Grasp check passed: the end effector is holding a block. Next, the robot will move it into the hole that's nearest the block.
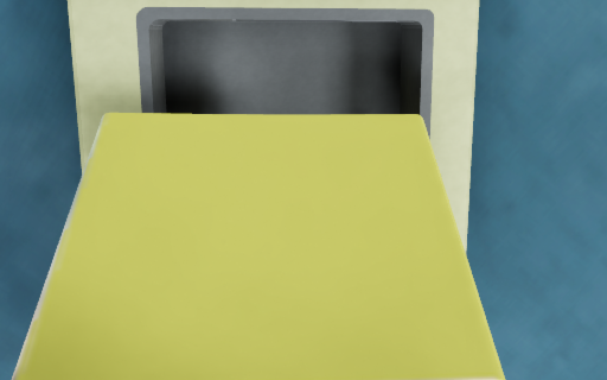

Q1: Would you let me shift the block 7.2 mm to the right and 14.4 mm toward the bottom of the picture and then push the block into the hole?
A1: No. That move goes the wrong way. Swing the block's rear end 28 deg toward the top of the picture, pivoting on its leading end. Shift the block 7.2 mm to the right and 14.4 mm toward the top of the picture. Then push it straight in.
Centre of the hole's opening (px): (289, 153)
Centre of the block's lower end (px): (264, 222)
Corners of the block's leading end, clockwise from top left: (100, 109), (421, 108), (387, 307), (142, 312)
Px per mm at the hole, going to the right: 3.6

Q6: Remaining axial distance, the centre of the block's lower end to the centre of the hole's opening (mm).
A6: Hard to tell from nearly end-on: probably 10 to 29 mm. A side view would settle it.
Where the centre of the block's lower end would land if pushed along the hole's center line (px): (263, 204)
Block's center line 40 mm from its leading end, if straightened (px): (268, 279)
